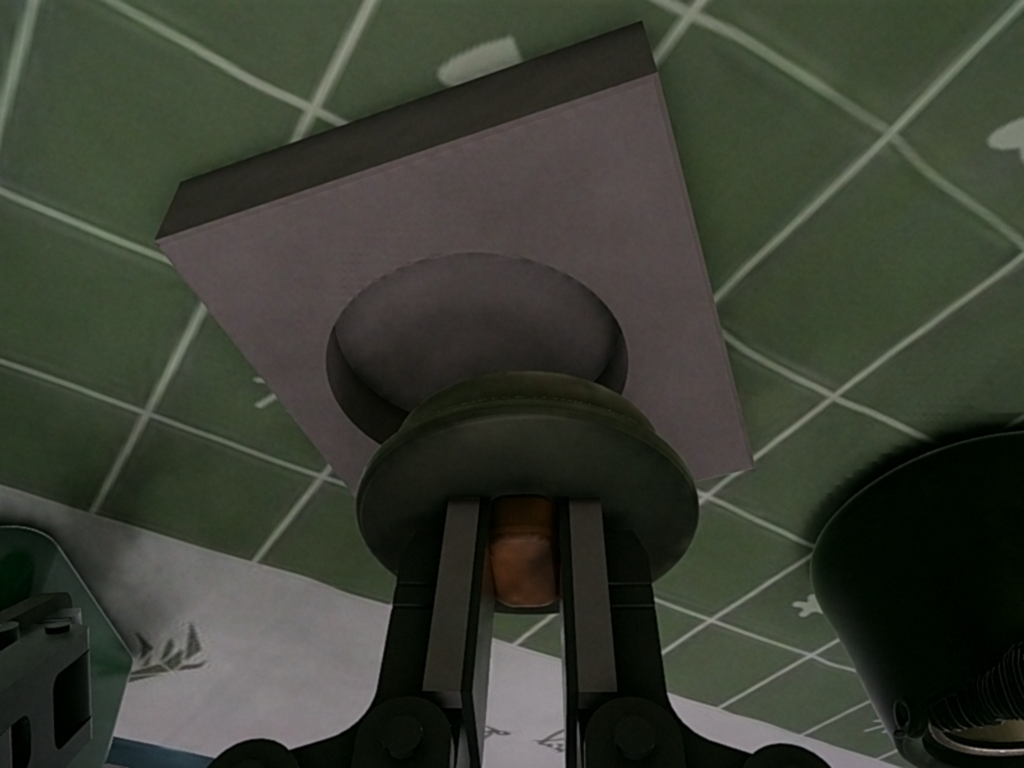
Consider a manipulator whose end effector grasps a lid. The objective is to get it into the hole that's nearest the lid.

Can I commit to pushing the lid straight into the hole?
Not yet. Tilt the lid's back end 2 degrees right, pivoting on its leading end. Shift the lid 9.3 mm left and 4.0 mm away from the camera. Then guide it straight in.
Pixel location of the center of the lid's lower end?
(527, 464)
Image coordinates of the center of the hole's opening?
(477, 374)
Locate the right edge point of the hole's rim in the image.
(627, 372)
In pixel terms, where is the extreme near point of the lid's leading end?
(528, 368)
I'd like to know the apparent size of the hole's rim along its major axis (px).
303 px
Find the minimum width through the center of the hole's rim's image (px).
217 px
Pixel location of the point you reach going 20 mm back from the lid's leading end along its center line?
(526, 557)
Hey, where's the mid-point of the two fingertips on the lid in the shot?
(525, 564)
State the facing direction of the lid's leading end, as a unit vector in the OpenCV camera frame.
[0.02, -0.71, 0.70]
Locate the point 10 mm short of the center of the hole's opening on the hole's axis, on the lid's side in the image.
(477, 409)
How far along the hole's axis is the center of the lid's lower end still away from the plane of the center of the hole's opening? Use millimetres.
27.9 mm
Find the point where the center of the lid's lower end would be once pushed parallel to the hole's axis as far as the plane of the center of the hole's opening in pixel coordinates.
(522, 359)
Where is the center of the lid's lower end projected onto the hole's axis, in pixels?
(476, 479)
